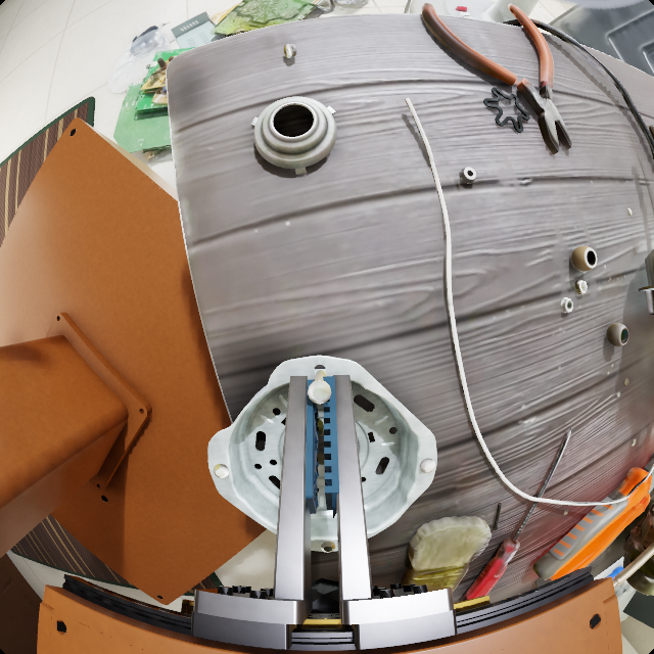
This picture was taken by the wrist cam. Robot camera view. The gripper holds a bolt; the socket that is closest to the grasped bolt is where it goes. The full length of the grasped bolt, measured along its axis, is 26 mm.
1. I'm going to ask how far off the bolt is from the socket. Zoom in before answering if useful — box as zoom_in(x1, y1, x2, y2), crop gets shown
zoom_in(270, 340, 380, 450)
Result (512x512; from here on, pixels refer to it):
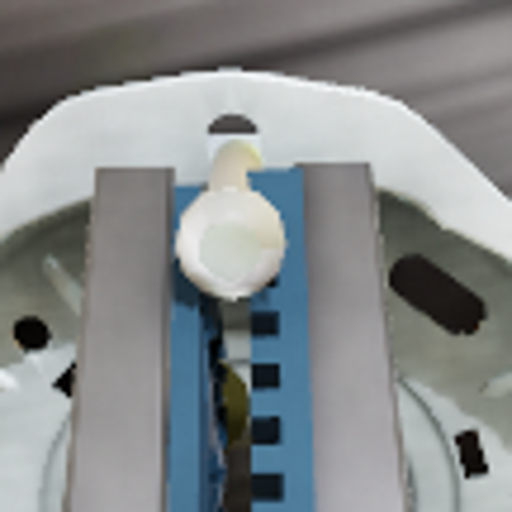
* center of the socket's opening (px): [232, 140]
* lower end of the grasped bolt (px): [237, 161]
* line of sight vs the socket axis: 14 degrees
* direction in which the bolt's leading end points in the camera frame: [0.00, -0.08, 1.00]
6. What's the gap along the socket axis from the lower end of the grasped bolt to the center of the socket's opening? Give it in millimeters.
Hard to tell from nearly end-on: probably 0 to 11 mm. A side view would help.
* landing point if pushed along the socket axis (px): [237, 160]
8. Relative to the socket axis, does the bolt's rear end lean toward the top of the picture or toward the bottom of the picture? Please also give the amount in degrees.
up, 1 degree
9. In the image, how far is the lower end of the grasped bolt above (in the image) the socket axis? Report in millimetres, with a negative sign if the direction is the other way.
-1.6
